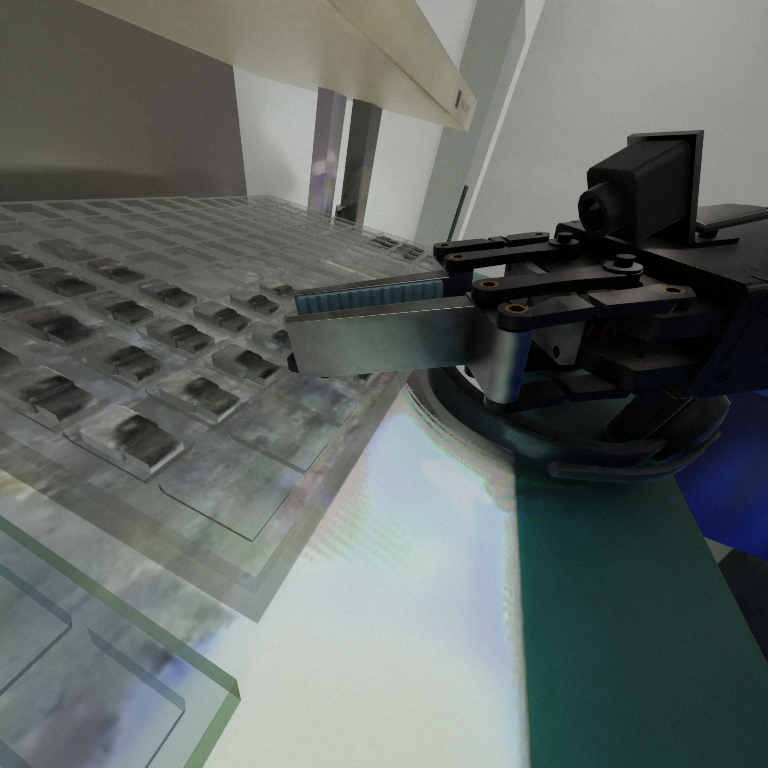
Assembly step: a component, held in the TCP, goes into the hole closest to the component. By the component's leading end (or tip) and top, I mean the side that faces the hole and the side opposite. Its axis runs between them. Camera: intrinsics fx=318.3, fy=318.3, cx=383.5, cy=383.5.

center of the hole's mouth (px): [318, 395]
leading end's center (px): [326, 370]
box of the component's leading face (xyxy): [289, 356, 363, 384]
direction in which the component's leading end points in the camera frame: [-0.05, 0.80, 0.60]
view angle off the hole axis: 50°
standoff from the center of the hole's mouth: 14 mm
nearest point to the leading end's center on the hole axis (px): [322, 370]
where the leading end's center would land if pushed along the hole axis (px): [322, 395]

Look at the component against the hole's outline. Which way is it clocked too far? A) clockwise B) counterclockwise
B

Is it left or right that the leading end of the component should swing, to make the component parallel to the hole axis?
left

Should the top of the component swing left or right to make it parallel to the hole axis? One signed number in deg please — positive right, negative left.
10

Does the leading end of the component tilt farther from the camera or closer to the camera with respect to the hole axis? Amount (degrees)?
1° closer

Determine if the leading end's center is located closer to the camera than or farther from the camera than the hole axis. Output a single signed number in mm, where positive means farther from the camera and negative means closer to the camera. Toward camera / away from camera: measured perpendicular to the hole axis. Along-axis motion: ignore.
0
